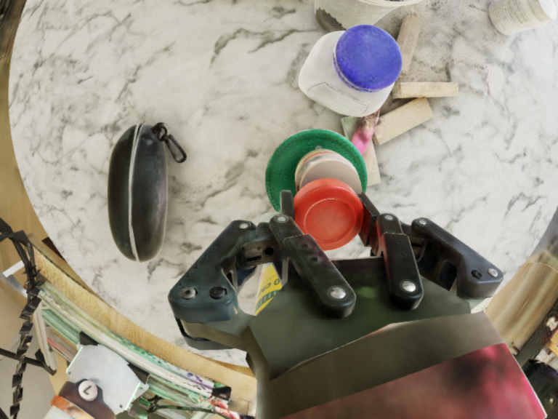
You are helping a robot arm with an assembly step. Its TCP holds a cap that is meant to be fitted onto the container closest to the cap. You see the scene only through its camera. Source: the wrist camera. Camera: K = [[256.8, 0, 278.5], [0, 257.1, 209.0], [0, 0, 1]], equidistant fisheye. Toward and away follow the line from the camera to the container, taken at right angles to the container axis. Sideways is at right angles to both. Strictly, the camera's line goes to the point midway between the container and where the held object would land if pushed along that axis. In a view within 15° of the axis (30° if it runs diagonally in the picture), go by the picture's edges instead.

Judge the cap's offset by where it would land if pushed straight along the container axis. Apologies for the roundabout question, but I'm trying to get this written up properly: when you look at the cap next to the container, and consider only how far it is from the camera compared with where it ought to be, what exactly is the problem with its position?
It's too far from the camera

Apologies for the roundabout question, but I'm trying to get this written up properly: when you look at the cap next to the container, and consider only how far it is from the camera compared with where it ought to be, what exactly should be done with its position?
Move it closer to the camera

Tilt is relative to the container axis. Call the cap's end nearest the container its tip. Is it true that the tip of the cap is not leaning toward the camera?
No

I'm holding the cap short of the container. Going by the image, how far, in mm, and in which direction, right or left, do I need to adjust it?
9 mm, right

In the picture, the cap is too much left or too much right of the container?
Too much left

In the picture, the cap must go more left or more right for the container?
More right
